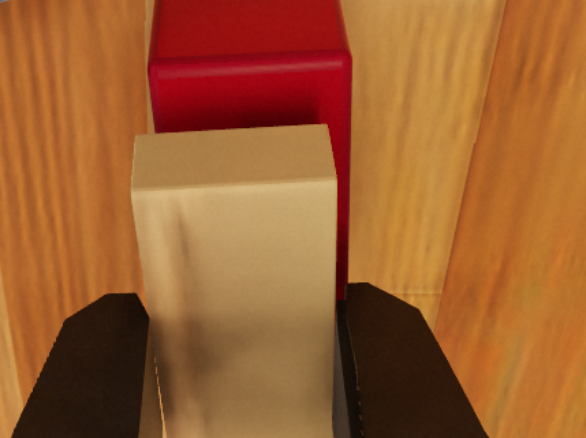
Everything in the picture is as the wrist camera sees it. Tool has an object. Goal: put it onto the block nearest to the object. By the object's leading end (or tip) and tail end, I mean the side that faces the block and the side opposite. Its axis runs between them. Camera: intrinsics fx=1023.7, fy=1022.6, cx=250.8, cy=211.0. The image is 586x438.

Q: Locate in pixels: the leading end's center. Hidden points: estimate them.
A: (241, 289)
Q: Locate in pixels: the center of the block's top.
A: (258, 228)
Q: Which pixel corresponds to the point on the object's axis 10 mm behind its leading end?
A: (244, 338)
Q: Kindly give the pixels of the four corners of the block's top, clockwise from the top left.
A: (143, 66), (355, 55), (348, 356), (181, 365)
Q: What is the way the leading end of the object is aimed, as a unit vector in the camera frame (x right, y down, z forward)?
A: [-0.04, -0.63, 0.77]
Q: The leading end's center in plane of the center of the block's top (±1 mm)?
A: no
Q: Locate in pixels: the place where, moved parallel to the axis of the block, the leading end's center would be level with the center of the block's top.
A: (240, 243)
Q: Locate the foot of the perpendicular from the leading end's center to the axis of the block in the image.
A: (260, 275)
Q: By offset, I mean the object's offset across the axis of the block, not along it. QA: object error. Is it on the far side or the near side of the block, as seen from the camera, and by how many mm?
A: Far side, 3 mm
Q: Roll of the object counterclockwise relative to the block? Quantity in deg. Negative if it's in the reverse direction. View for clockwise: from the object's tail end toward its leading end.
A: 0
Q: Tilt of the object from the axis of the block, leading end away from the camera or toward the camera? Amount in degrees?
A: 0°
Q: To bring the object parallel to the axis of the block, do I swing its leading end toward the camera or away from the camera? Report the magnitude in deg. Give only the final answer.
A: 0°
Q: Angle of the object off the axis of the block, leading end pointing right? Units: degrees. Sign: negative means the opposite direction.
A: -1
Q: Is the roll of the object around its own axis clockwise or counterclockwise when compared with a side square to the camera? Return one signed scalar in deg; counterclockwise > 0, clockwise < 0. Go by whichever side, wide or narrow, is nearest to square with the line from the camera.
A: 1
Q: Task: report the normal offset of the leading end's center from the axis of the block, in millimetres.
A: 4 mm
